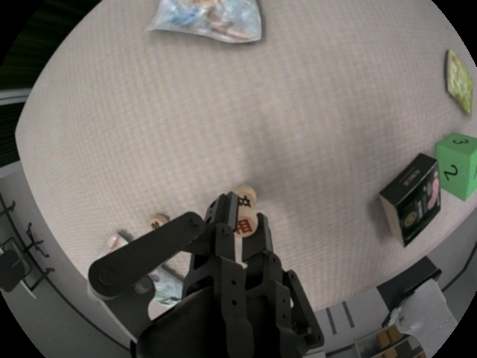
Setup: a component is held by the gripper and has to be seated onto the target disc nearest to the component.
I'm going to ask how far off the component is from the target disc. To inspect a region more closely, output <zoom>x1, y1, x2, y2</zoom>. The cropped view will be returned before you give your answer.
<zoom>190, 160, 290, 260</zoom>
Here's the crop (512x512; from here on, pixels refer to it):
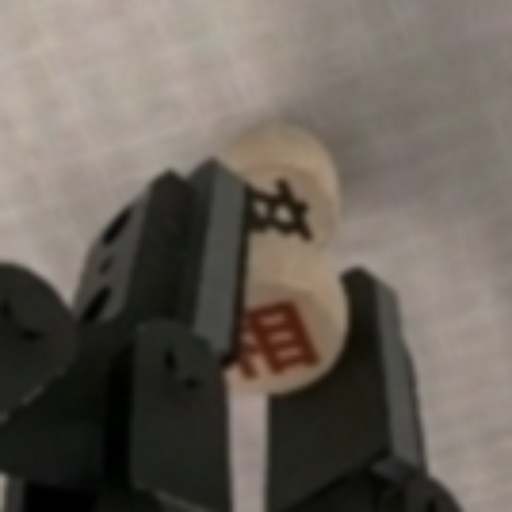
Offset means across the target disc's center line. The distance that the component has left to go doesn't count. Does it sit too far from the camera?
No.
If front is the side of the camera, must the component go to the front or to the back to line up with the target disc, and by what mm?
To the back, 4.4 mm.
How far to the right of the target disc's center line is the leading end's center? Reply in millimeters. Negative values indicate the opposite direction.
-0.6
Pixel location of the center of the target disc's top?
[272, 219]
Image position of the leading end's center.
[262, 290]
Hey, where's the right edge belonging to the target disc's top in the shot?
[336, 224]
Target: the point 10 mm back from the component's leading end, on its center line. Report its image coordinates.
[259, 338]
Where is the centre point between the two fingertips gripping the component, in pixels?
[260, 288]
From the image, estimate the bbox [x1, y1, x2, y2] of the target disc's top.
[207, 160, 336, 274]
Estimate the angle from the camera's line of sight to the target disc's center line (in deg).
27°
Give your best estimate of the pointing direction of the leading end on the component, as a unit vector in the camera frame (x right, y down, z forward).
[0.05, -0.49, 0.87]
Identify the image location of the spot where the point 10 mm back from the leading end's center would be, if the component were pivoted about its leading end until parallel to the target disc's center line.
[258, 328]
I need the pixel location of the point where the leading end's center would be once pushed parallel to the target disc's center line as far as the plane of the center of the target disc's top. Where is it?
[270, 197]
